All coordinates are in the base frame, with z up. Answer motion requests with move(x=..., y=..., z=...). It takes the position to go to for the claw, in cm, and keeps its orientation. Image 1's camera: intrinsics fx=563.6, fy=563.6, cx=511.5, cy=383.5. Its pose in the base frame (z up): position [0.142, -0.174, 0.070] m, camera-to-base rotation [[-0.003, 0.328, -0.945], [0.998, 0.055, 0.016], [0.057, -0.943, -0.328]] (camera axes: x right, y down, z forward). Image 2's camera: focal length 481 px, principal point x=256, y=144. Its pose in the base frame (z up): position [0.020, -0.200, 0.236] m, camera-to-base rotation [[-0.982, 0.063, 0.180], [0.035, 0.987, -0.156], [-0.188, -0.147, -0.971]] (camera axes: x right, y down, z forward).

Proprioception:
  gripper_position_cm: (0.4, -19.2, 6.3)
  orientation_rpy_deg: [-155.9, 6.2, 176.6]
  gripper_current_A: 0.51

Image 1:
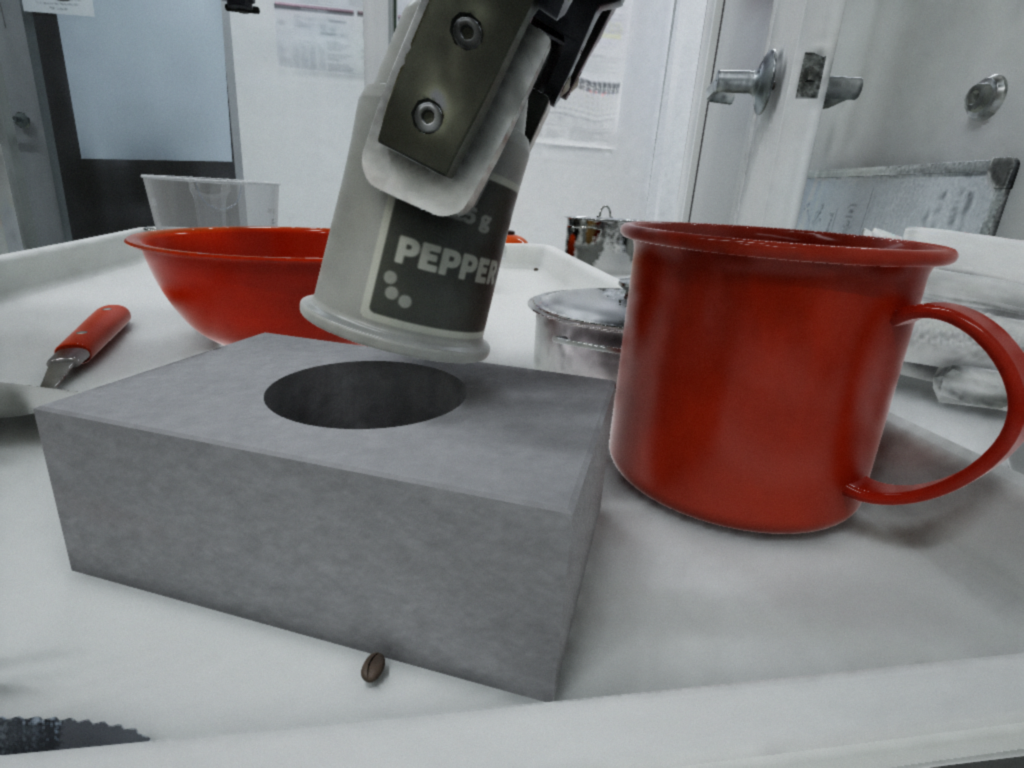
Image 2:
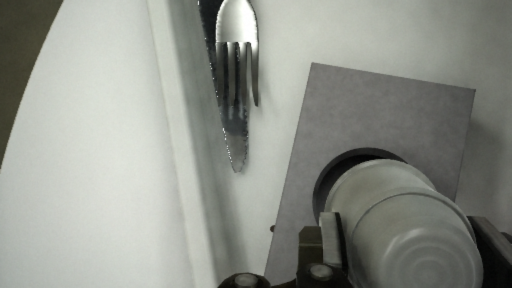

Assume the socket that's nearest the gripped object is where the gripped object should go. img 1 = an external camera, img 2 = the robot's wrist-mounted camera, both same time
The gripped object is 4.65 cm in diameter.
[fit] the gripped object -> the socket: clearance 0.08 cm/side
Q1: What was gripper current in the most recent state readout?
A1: 0.51 A
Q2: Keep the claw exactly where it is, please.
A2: move(x=0.4, y=-19.2, z=6.3)
